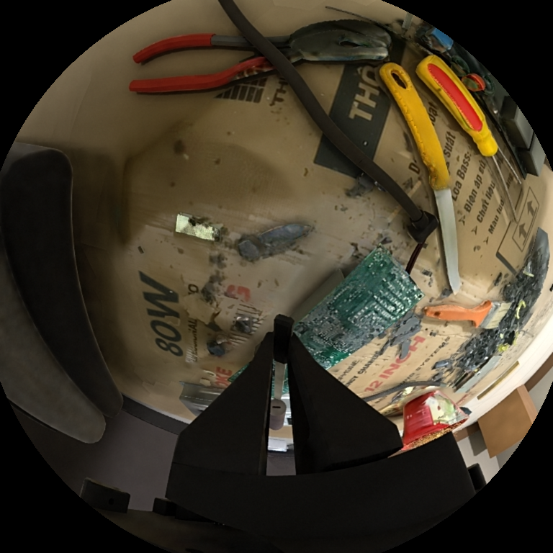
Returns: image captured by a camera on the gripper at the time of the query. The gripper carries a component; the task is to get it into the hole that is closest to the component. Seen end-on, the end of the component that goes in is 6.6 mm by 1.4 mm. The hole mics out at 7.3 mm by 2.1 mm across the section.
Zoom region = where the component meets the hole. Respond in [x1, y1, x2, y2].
[210, 340, 310, 440]
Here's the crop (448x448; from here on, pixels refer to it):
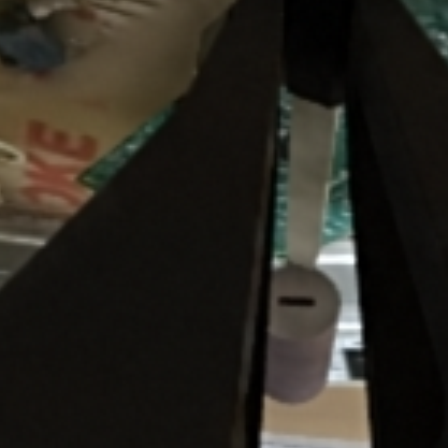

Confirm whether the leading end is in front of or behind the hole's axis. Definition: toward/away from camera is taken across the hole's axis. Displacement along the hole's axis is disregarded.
Behind

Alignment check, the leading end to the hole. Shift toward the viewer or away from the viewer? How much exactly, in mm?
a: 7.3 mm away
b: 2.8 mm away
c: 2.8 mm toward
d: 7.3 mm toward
d

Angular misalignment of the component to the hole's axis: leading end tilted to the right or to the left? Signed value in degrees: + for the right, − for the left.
0

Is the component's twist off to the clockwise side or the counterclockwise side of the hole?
clockwise

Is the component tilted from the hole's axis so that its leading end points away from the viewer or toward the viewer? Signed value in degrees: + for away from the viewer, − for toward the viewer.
5

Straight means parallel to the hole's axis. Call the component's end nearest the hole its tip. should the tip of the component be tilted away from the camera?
no

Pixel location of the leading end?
[301, 264]

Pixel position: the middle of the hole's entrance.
[296, 301]

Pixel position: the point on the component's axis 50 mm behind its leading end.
[310, 163]

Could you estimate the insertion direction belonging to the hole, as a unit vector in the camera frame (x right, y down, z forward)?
[-0.02, 0.85, 0.52]

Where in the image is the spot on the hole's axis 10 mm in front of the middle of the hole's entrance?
[298, 283]

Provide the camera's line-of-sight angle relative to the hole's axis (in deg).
22°

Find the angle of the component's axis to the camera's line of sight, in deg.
19°

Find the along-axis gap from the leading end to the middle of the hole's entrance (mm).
3.0 mm

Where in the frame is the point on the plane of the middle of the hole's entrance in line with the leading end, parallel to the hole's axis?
[300, 270]

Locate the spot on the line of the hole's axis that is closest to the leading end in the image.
[297, 296]

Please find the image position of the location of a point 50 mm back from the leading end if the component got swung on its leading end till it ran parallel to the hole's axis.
[309, 138]
